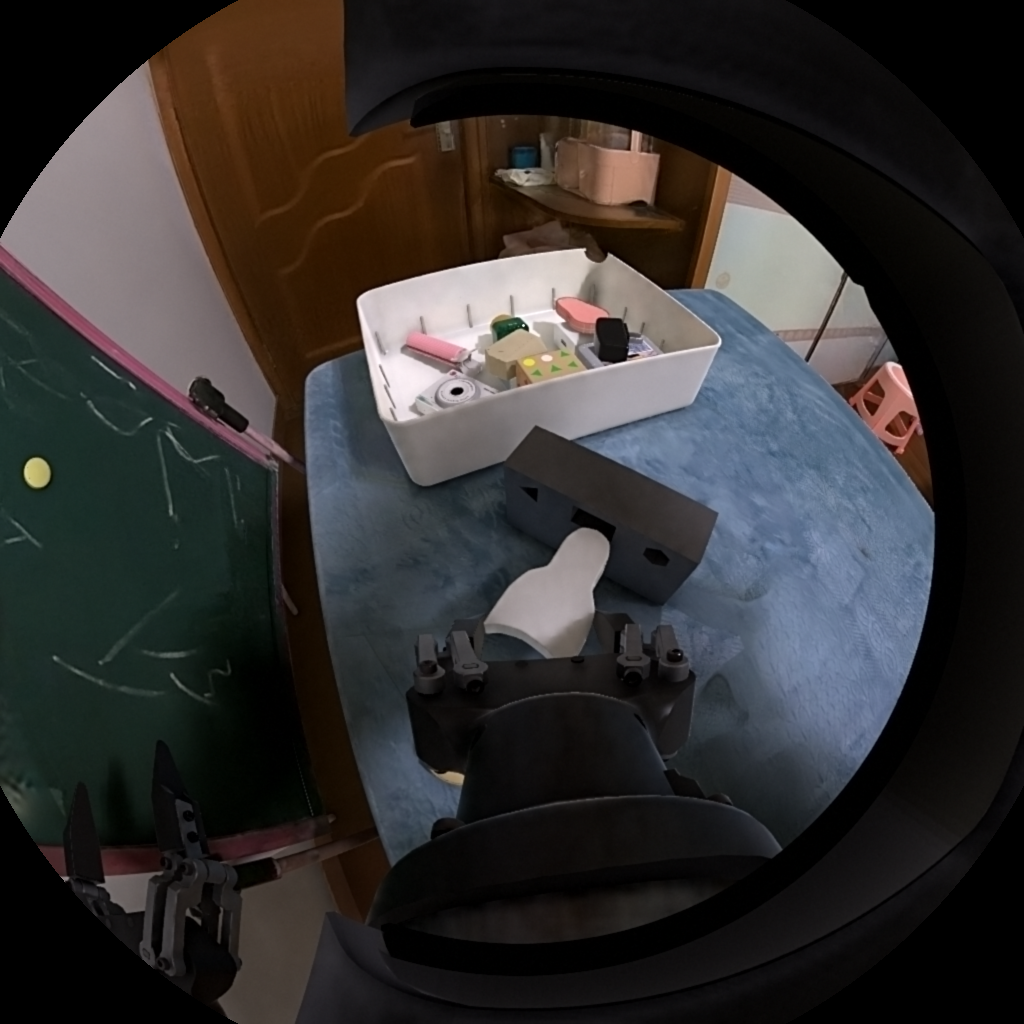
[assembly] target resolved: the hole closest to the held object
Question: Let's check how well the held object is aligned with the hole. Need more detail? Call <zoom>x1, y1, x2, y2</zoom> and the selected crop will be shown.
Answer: <zoom>490, 480, 690, 680</zoom>
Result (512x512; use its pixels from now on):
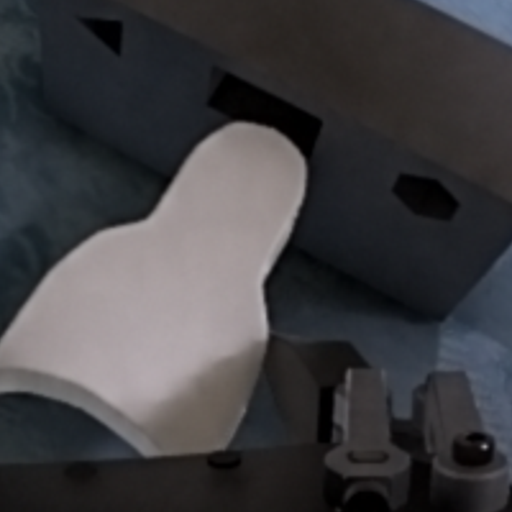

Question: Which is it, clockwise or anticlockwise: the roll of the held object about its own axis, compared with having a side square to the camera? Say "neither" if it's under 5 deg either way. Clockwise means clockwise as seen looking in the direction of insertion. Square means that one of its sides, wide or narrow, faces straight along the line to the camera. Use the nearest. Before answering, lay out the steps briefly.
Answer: Across its leading end, its midline runs from (250, 136) to (292, 157)
Square to the camera, that would run from (250, 134) to (291, 159)
So it's rolled about 9° anticlockwise
So: Anticlockwise

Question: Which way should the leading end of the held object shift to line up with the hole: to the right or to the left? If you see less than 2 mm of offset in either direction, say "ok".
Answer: Left

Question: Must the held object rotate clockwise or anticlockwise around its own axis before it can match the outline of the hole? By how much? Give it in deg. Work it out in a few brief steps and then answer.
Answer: Across its leading end, its midline runs from (250, 136) to (292, 157)
Matched to the hole, that would run from (250, 135) to (292, 158)
So it's rolled about 1° anticlockwise
So: 1 deg clockwise
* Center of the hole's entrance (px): (262, 112)
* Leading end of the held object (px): (271, 146)
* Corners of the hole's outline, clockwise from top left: (212, 63), (324, 120), (309, 159), (205, 105)
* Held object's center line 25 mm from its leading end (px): (223, 223)
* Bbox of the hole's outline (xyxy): [205, 63, 324, 159]
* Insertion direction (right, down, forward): [0.55, -0.72, 0.43]

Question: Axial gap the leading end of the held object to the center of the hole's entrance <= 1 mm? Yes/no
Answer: No
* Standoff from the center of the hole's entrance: 5.8 mm
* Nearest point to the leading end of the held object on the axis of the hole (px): (251, 129)
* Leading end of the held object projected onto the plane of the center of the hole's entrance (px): (281, 129)
